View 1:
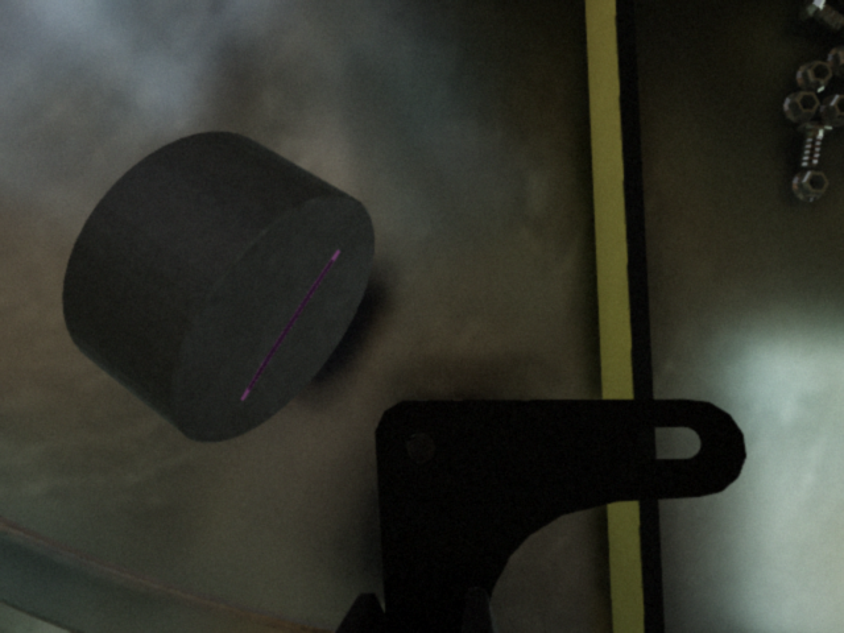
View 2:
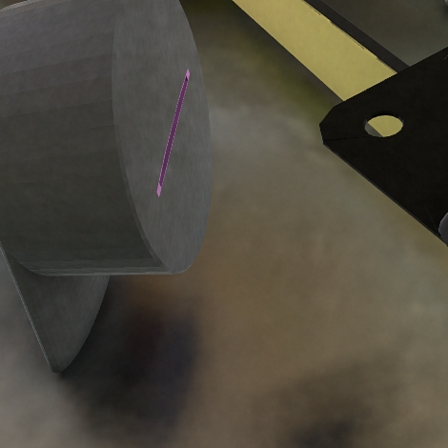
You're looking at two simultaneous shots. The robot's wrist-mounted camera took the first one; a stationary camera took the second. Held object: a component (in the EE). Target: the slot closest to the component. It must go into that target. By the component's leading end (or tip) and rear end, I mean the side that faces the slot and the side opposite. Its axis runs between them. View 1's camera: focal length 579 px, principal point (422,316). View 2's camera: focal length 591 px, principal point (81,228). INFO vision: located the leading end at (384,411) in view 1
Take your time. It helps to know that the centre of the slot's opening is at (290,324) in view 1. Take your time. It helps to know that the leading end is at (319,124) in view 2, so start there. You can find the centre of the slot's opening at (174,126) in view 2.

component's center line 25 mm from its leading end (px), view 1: (467,493)
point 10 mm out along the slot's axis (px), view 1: (322,346)
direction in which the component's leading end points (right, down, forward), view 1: [-0.72, -0.65, 0.25]
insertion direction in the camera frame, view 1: [-0.82, -0.51, 0.28]
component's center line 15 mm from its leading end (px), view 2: (404,125)
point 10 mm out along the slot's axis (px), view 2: (218,120)
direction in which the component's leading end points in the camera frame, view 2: [-0.84, -0.10, 0.53]
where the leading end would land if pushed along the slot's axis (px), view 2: (172,142)
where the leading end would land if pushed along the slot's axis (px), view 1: (282,340)
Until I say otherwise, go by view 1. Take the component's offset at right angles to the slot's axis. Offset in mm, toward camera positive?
-1.6 mm
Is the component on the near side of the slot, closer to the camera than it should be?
No
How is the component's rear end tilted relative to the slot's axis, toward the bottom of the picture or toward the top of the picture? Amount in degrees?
10 deg down
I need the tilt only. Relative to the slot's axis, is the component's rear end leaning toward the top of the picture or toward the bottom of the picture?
down
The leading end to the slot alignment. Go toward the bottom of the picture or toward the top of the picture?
up
